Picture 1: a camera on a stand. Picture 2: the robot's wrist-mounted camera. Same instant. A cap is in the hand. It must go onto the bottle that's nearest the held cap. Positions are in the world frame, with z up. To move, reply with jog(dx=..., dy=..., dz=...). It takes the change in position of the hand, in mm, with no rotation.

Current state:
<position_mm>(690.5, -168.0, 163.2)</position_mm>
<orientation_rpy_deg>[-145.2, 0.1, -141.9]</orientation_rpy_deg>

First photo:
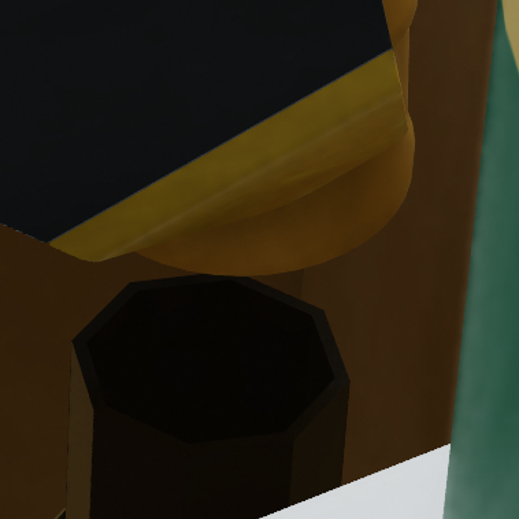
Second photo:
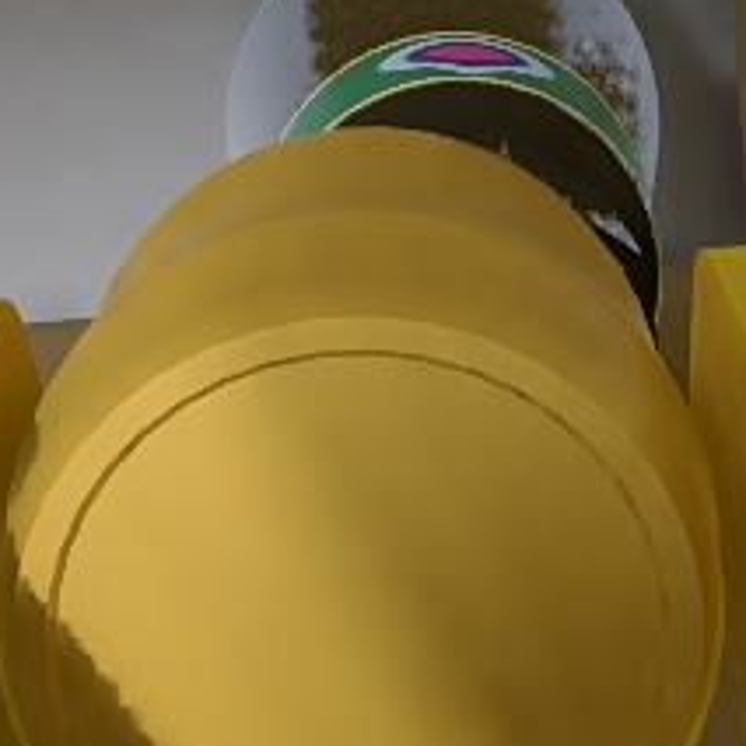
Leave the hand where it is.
jog(dx=0.0, dy=0.0, dz=0.0)
